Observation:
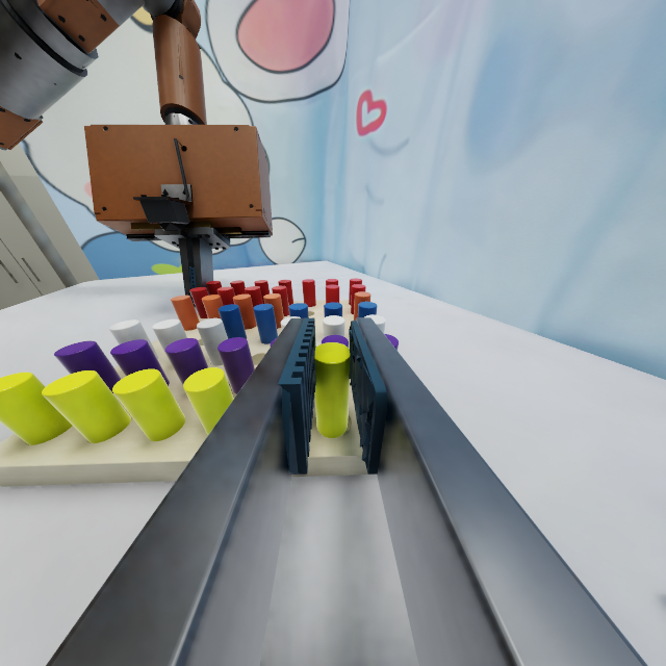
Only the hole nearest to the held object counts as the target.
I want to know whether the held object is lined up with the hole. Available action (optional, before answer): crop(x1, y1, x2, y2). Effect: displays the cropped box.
crop(280, 320, 430, 470)
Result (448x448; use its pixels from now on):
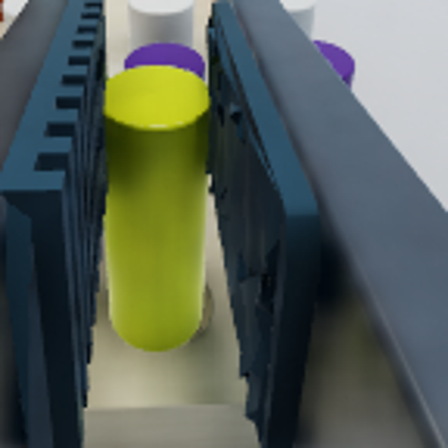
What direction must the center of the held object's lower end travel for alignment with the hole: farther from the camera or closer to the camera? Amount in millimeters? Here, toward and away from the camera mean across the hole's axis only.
2 mm farther
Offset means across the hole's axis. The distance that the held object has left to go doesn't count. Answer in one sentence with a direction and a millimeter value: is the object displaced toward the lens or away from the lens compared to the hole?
It is displaced 2 mm toward the lens.
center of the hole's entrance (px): (168, 302)
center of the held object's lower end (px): (156, 310)
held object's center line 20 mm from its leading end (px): (155, 214)
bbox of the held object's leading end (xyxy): [110, 272, 202, 354]
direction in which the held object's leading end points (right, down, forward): [0.00, 0.89, 0.46]
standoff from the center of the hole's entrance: 0 mm
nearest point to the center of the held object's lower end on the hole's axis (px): (168, 300)
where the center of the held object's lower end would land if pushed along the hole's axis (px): (156, 312)
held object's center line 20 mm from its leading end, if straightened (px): (154, 217)
